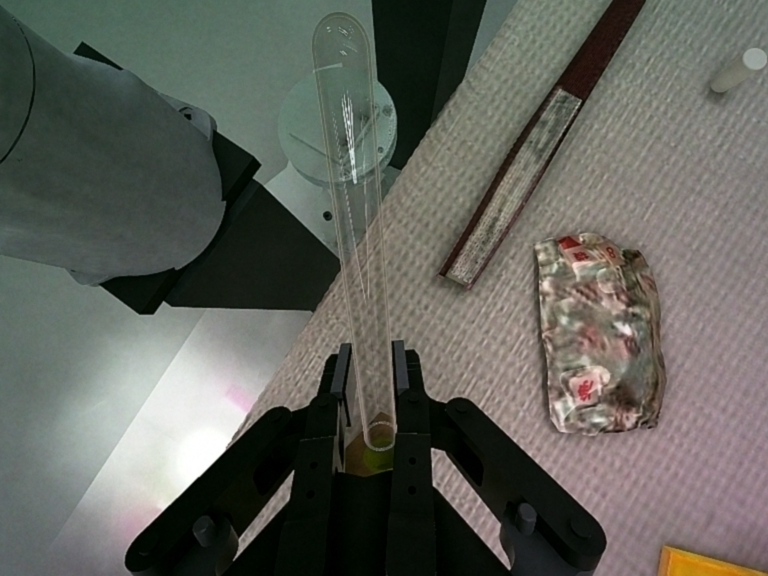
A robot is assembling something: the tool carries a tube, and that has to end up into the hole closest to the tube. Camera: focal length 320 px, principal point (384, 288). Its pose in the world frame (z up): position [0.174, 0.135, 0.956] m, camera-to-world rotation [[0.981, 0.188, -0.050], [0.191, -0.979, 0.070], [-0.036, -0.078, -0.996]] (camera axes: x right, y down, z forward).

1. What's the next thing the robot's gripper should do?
Tilt the tube's tail end 4° away from the viewer, pivoting on its leading end. Shift the tube 0.8 mm to the right and 1.9 mm away from the viewer. Then push it straight in.
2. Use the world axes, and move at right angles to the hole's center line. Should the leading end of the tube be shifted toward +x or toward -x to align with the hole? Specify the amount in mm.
0.4 mm +x
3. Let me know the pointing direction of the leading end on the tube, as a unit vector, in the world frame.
[0.21, -0.83, -0.52]
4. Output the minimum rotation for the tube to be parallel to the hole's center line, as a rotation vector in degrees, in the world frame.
[-4, -1, 1]
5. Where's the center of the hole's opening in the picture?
(384, 454)
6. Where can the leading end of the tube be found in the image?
(381, 436)
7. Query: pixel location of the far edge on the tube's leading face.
(379, 422)
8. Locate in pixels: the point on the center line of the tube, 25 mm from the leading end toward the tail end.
(377, 405)
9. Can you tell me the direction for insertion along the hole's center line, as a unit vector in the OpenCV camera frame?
[0.08, 0.92, 0.38]
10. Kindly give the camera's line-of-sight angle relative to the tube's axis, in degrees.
39
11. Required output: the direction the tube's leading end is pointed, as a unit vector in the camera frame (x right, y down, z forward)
[0.07, 0.89, 0.45]
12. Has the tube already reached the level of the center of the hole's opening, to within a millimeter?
no
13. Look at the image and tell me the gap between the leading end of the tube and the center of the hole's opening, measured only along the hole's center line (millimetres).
17.9
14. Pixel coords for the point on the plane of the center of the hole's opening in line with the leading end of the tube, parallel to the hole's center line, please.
(383, 457)
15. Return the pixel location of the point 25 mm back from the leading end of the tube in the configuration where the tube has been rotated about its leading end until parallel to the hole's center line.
(377, 403)
